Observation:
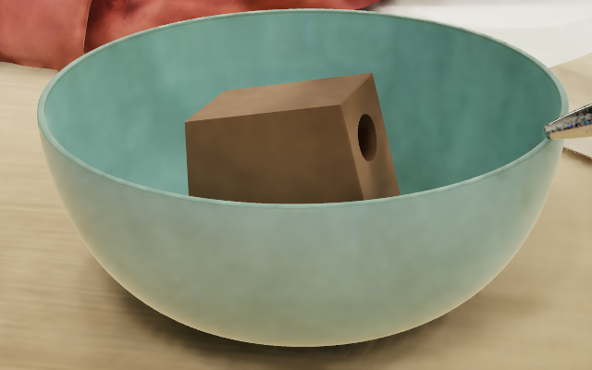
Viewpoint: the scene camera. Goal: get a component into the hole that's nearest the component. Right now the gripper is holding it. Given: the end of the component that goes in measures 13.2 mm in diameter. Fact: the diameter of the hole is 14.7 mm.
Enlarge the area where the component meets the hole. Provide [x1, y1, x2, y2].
[232, 0, 592, 360]
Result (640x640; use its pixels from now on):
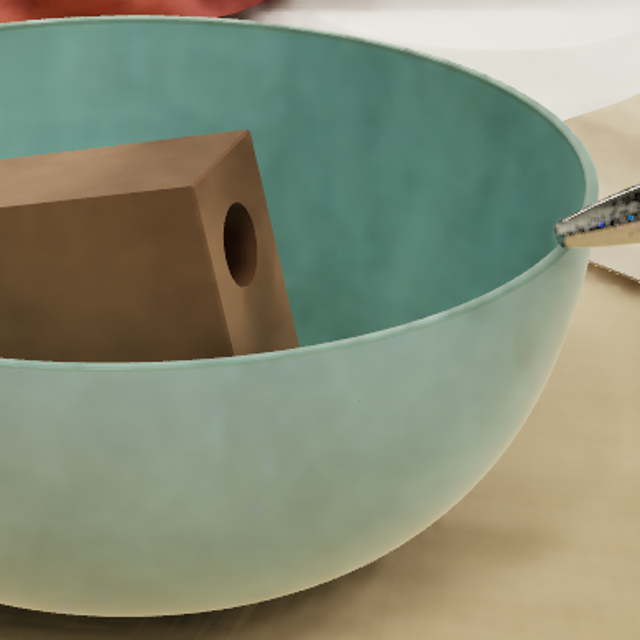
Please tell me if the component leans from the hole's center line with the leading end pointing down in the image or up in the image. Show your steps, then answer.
Leading end at [557, 236]
10 mm back along its center line: [617, 220]
If it were straight, that would be at [618, 230]
The difference has a component of 10.4 px up in the image
At about 6.23 px/mm, that's 10.4 / 6.23 = 1.7 mm
Its tail end leans asin(1.7 / 10) = 10° that way, so its leading end points down in the image
Answer: Down
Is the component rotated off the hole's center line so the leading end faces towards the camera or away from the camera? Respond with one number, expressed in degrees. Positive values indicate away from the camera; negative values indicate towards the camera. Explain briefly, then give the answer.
If it were straight, the component would be seen about 76° from end-on
It's seen about 83° from end-on
Its tail end leans 83 - 76 = 7° away from the camera, so its leading end points towards the camera
Answer: -7
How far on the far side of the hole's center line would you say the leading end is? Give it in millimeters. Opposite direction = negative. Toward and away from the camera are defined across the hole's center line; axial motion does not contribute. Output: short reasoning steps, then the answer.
Leading end at [557, 236], hole at [240, 245]
Gap along the axis ≈ 53.7 mm
Pushed straight in, it lands at [251, 264]
Its miss has a component of 9.2 px away from the camera
Scale that way ≈ 2.22 px/mm
Offset = 9.2 / 2.22 = 4.1 mm
Answer: 4.1
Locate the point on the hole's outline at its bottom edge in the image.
[244, 287]
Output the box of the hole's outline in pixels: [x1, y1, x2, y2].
[223, 202, 257, 287]
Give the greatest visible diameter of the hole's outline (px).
85
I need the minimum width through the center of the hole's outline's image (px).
33
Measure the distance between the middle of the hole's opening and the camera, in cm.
37.4 cm
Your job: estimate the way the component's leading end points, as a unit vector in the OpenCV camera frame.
[-0.91, 0.25, 0.32]
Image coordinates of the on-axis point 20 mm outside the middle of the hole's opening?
[350, 234]
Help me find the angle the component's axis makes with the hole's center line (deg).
12
